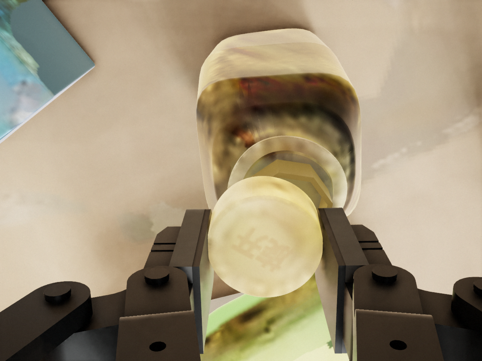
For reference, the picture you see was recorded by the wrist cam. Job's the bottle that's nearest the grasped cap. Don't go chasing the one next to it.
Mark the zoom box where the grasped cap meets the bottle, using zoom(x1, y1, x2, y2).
zoom(140, 121, 380, 361)
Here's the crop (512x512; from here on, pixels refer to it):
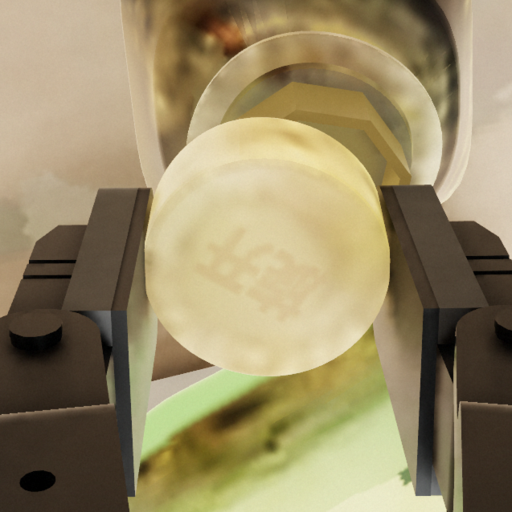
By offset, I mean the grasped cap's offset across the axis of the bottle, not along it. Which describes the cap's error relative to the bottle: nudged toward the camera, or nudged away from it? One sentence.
It's nudged away from the camera.
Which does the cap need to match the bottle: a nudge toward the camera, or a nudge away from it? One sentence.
It needs a nudge toward the camera.
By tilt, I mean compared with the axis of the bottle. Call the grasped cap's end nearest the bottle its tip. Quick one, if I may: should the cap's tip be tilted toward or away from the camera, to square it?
Toward
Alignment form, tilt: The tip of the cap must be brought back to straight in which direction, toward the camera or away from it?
The tip must be brought back 4° toward the camera.
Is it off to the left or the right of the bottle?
left
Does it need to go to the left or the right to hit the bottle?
right
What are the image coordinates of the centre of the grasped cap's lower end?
(265, 222)
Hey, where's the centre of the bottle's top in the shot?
(316, 196)
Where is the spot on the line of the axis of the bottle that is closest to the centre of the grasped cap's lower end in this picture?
(317, 203)
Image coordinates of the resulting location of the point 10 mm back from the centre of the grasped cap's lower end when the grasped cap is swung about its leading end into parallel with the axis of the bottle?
(267, 259)
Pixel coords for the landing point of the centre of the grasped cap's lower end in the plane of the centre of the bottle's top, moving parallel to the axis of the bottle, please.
(264, 215)
